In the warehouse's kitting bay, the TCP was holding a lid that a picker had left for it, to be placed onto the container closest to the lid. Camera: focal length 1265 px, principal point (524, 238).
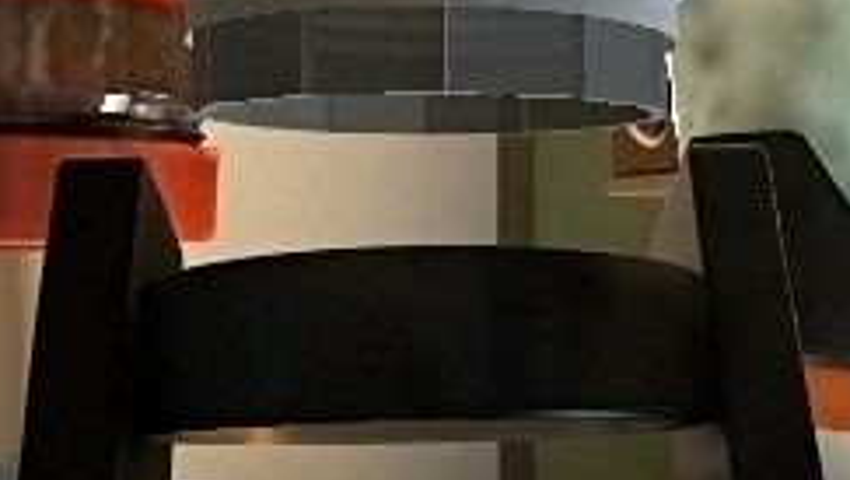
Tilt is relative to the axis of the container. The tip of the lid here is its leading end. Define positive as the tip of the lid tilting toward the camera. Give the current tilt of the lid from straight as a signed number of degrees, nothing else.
-11.0
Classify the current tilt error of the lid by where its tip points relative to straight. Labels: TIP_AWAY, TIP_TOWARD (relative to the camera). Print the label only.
TIP_AWAY
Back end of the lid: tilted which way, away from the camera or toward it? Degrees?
Toward the camera, 11.0°
